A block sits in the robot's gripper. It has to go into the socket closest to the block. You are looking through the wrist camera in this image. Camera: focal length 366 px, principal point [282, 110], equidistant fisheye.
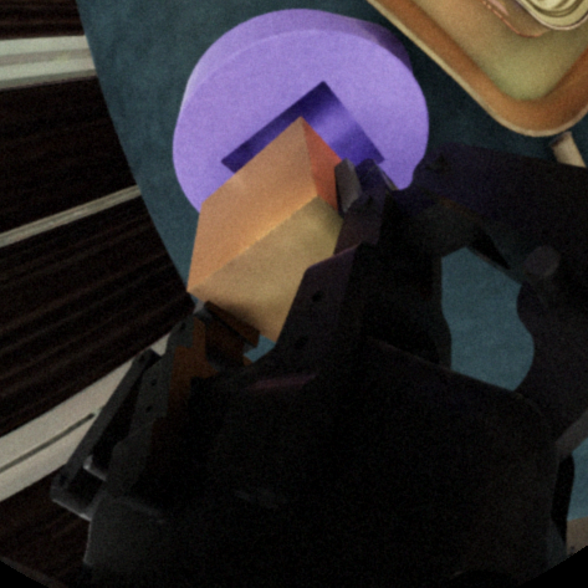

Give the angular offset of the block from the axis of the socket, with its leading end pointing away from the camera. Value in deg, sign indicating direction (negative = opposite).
9
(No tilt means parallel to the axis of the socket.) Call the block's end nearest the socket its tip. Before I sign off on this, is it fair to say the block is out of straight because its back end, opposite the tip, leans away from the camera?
No
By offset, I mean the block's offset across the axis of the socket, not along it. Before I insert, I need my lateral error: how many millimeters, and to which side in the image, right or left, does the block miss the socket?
10.5 mm, left
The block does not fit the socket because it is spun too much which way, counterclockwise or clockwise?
counterclockwise
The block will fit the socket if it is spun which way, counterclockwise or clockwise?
clockwise
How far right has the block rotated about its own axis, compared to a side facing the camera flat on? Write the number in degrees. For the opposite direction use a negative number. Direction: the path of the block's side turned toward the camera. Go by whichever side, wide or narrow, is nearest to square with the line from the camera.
-33
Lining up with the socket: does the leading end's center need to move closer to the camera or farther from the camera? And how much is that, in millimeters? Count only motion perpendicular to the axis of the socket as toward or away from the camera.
0.5 mm closer
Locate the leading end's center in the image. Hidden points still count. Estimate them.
[291, 200]
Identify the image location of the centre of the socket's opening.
[307, 160]
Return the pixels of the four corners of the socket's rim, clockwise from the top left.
[219, 160], [323, 80], [387, 158], [294, 221]
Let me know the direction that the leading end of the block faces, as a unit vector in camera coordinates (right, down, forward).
[-0.08, -0.34, 0.94]
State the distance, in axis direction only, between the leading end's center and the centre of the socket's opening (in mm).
22.8
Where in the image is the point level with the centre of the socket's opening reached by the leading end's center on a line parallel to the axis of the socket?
[284, 166]
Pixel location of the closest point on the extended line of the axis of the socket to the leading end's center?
[317, 193]
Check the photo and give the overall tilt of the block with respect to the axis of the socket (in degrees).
9
